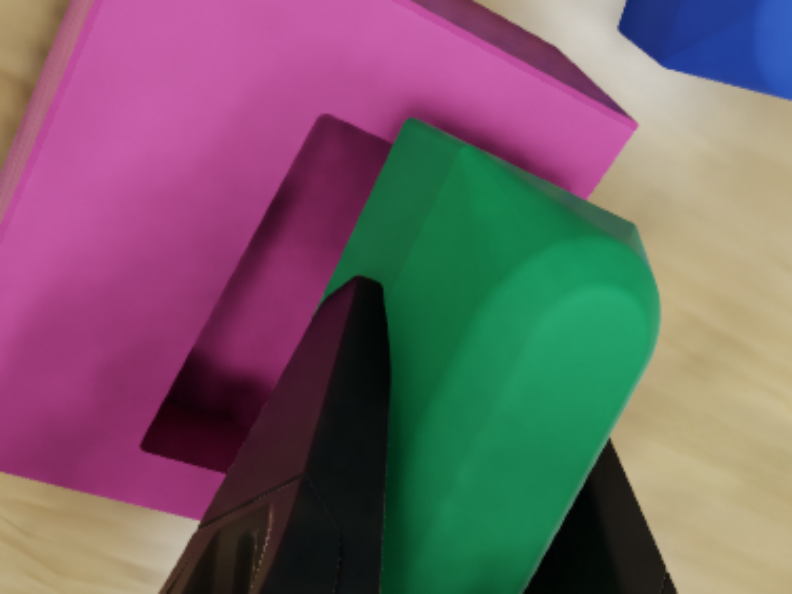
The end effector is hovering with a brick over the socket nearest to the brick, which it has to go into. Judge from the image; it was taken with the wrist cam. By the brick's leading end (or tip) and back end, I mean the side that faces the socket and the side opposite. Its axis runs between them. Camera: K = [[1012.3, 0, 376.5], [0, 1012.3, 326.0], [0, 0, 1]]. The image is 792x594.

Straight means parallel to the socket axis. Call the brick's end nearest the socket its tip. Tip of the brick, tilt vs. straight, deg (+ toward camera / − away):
-7.6°
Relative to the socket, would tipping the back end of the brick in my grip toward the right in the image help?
No
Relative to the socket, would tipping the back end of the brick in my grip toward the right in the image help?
No
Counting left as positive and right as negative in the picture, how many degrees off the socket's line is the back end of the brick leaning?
-11.7°
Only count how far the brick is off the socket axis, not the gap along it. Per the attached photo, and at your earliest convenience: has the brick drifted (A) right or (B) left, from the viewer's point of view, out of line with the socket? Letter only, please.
A
